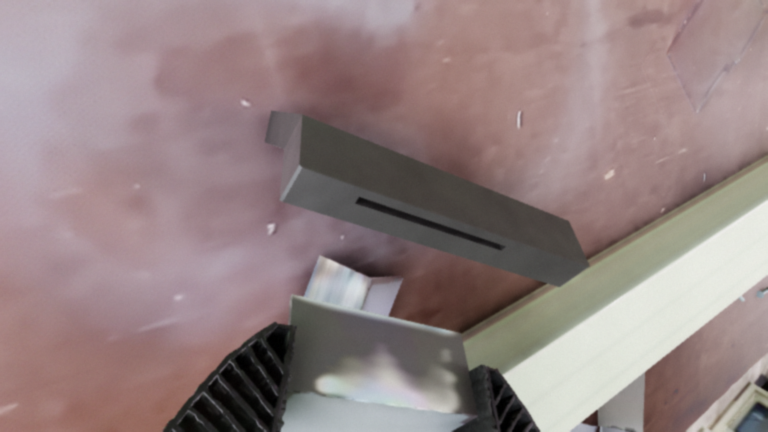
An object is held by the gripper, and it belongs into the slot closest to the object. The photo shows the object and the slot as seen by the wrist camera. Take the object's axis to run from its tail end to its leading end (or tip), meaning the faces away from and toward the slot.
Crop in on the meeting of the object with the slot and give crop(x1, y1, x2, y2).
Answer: crop(170, 12, 590, 432)
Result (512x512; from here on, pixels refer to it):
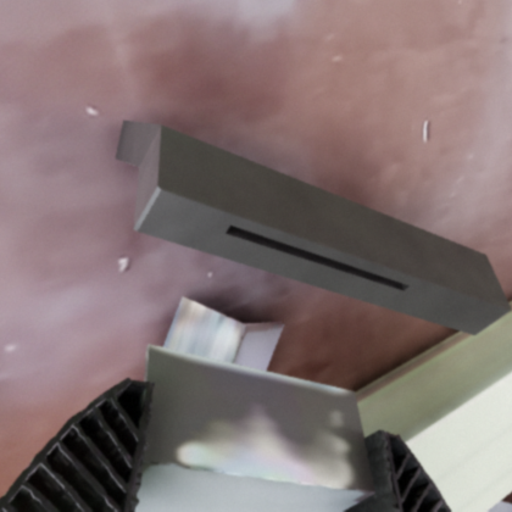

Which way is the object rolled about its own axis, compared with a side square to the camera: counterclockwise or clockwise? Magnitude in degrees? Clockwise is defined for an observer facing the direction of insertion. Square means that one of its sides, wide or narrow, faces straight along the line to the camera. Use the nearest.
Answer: Clockwise, 32.3°

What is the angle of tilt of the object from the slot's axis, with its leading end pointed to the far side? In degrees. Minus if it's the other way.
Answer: 0.5

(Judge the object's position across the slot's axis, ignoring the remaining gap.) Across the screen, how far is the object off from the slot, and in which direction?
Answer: 20.5 mm to the left

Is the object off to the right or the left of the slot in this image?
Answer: The left

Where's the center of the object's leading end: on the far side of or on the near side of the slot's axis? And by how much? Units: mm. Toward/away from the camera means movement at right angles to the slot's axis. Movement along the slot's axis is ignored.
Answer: Far side, 5.4 mm

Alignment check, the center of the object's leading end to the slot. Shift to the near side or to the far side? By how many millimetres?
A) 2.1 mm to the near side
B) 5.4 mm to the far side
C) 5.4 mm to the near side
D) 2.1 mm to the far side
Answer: C
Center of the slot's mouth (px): (324, 261)
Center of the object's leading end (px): (258, 371)
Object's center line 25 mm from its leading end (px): (267, 474)
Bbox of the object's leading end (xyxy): [146, 343, 354, 394]
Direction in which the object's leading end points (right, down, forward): [-0.08, -0.74, 0.67]

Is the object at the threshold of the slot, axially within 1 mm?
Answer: No
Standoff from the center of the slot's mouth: 26.7 mm
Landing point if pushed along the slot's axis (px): (251, 284)
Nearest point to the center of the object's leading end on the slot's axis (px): (342, 347)
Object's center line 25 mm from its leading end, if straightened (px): (268, 475)
